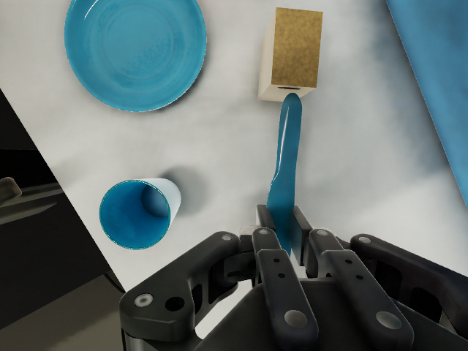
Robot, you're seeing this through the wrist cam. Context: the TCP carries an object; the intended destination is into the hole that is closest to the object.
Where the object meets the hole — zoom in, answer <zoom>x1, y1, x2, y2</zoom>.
<zoom>250, 60, 350, 160</zoom>
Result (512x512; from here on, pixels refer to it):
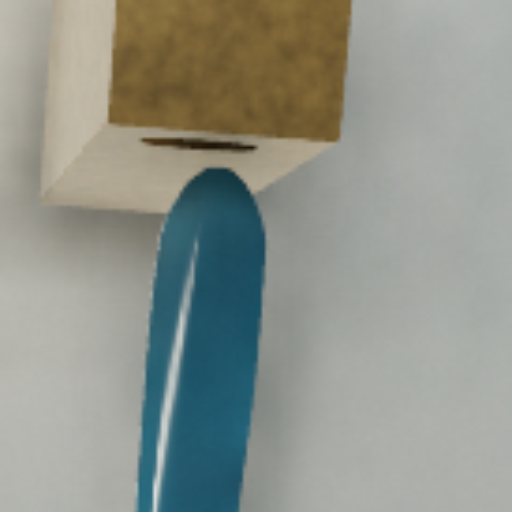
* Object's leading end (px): [218, 169]
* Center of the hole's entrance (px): [198, 144]
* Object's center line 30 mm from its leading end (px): [196, 427]
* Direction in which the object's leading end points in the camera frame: [0.07, -0.99, -0.09]
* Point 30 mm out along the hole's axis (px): [179, 406]
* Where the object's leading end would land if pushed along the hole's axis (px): [220, 148]
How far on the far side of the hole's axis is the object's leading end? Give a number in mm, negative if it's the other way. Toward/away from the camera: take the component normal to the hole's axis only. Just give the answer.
2
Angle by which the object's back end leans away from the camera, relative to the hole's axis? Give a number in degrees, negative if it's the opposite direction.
0
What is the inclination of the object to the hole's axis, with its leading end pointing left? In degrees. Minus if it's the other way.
0
